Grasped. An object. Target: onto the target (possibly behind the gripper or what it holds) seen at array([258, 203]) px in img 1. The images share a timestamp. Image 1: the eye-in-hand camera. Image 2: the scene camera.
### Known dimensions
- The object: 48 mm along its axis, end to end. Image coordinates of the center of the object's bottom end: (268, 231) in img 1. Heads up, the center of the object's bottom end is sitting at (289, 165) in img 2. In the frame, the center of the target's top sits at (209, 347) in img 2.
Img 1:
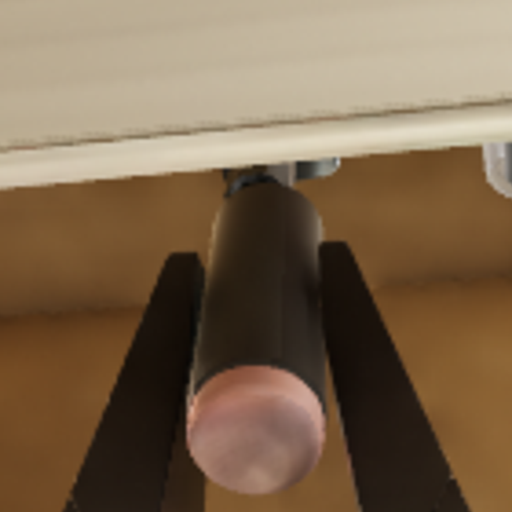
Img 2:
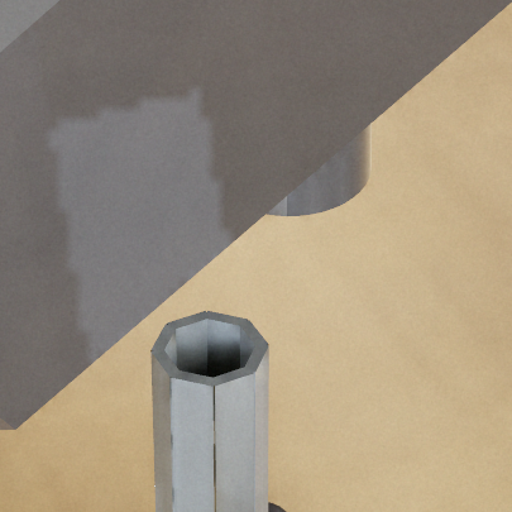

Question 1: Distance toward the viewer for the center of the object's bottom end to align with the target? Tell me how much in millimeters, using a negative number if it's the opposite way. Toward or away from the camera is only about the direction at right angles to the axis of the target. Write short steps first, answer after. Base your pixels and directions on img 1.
Img 1: leading end at (268, 231), target at (258, 203)
Img 2: leading end at (289, 165), target at (209, 347)
Let g be the gap along the axis, d the offset away from img 1's camera, and s the offset to the right in img 1
s ≈ 2.1 mm
In img 1 it looks 4.1 mm out along the axis: 0.46 g + 0.89 d - 0.01 s = 4.1
In img 2 it looks 18.9 mm out along the axis: 0.77 g - 0.12 d - 0.63 s = 18.9
Solving: g = 25.0 mm, d = -8.3 mm
Answer: -8.3
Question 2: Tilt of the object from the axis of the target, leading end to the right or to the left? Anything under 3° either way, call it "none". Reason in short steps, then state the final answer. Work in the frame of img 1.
Leading end at (268, 231)
30 mm back along its center line: (260, 349)
If it were straight, that would be at (257, 346)
The difference has a component of 3.4 px to the right
At about 7.86 px/mm, that's 3.4 / 7.86 = 0.4 mm
Its tail end leans asin(0.4 / 30) = 1° that way, so its leading end points to the left
Answer: none
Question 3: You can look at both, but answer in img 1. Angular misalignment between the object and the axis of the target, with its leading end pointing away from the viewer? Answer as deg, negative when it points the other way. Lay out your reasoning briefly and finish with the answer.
If it were straight, the object would be seen about 29° from end-on
It's seen about 30° from end-on
Its tail end leans 30 - 29 = 1° away from the viewer, so its leading end points toward the viewer
Answer: -1
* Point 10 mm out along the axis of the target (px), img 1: (255, 230)
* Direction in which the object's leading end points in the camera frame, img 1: [0.04, -0.35, 0.94]
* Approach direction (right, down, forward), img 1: [0.06, -0.33, 0.94]
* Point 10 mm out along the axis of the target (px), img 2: (208, 276)
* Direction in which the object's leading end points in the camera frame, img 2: [-0.01, 0.79, 0.62]
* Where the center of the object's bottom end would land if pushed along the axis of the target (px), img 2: (287, 350)
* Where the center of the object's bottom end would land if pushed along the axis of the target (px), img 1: (274, 164)
